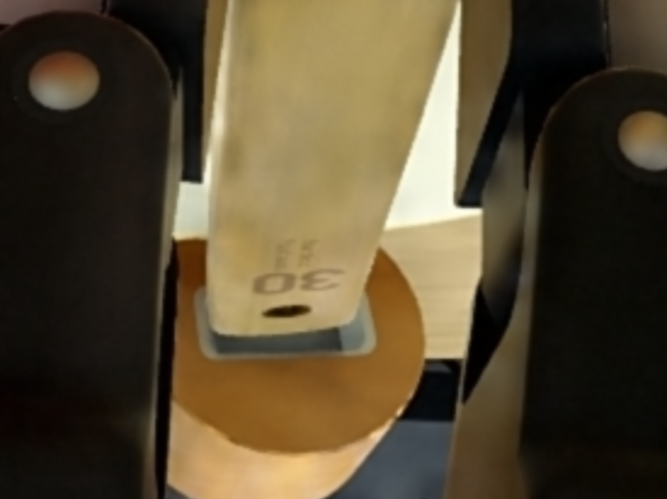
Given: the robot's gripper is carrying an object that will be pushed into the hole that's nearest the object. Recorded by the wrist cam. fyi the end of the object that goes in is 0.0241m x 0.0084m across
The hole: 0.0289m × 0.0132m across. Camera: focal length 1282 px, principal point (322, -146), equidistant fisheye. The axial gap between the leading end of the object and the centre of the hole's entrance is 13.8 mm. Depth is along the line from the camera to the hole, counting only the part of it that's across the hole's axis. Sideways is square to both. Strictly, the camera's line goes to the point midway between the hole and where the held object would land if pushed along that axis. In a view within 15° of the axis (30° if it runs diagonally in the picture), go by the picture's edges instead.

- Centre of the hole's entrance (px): (285, 320)
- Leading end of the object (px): (280, 314)
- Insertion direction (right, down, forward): [-0.25, 0.73, 0.64]
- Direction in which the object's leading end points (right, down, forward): [-0.08, 0.60, 0.80]
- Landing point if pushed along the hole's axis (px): (262, 348)
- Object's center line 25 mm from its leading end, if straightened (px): (317, 240)
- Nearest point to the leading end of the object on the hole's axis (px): (304, 284)

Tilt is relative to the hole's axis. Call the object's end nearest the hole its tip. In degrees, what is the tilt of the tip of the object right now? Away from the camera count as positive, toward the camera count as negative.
+14.9°

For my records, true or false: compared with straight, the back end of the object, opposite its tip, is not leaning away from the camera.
True

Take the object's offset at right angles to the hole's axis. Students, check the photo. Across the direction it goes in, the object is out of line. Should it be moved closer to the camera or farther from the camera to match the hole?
Farther

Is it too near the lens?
Yes

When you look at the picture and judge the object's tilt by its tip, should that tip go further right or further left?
The tip should go further left.

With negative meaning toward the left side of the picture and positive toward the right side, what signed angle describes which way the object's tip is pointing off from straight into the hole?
+4.5°
